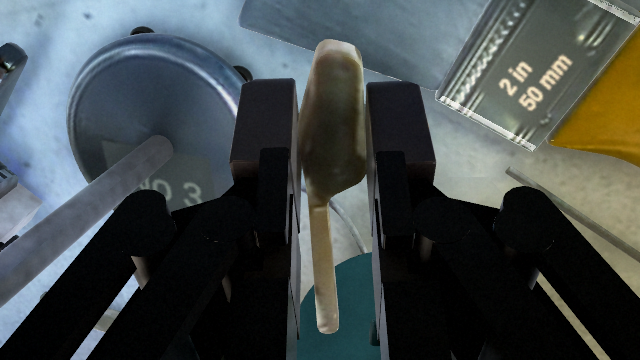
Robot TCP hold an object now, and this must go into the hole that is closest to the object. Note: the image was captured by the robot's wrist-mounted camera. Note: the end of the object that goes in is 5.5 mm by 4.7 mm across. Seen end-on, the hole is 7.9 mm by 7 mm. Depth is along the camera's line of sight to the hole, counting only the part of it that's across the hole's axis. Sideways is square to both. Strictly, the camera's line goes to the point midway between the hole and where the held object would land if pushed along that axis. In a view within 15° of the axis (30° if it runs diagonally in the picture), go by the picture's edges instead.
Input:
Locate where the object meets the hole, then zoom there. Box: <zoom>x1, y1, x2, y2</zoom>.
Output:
<zoom>240, 190, 410, 360</zoom>
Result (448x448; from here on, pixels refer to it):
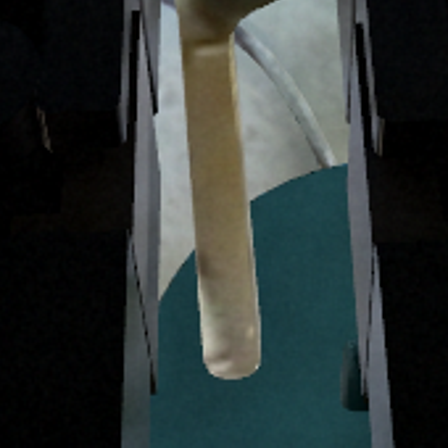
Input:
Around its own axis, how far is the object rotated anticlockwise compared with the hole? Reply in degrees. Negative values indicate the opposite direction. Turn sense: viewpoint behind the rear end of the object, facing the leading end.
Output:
9
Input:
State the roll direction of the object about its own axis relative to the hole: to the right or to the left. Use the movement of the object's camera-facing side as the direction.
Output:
right
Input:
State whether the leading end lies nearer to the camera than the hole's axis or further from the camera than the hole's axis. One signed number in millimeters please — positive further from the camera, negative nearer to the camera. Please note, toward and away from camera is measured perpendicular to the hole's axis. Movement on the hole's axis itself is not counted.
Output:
-7.0
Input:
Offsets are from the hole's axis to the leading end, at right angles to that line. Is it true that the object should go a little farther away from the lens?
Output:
Yes
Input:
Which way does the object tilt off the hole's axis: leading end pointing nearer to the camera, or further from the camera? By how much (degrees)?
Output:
nearer, 10°
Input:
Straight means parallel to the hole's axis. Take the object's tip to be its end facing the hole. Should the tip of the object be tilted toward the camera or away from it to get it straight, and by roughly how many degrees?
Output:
Away from the camera, 10°
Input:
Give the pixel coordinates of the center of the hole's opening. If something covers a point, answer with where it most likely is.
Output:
(374, 374)
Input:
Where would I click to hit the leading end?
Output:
(233, 356)
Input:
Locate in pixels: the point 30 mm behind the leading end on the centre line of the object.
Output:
(212, 91)
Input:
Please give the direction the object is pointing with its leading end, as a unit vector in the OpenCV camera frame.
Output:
[0.06, 0.79, 0.62]
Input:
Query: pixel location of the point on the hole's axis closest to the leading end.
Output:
(323, 234)
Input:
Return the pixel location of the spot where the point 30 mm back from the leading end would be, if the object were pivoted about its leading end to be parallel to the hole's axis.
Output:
(138, 176)
